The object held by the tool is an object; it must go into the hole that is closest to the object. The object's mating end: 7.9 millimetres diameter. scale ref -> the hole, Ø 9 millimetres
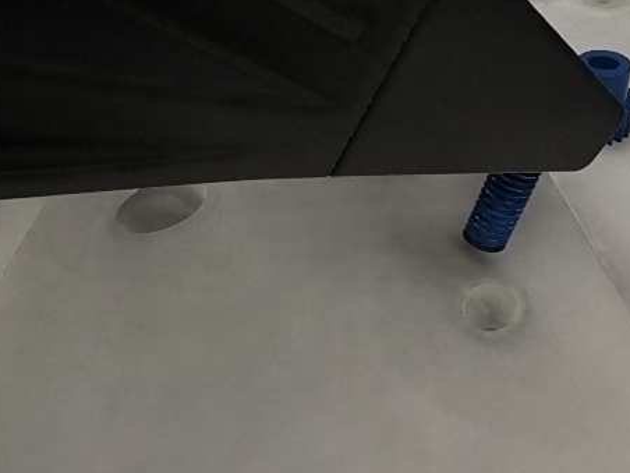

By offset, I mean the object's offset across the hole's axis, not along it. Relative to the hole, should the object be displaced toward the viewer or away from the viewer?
Toward the viewer

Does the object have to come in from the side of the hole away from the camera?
Yes

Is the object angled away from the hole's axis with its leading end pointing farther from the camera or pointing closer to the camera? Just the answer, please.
closer
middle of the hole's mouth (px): [489, 306]
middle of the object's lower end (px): [484, 239]
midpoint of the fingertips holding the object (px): [578, 121]
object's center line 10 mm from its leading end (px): [505, 192]
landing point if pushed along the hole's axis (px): [484, 260]
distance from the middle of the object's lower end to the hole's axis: 9.8 mm
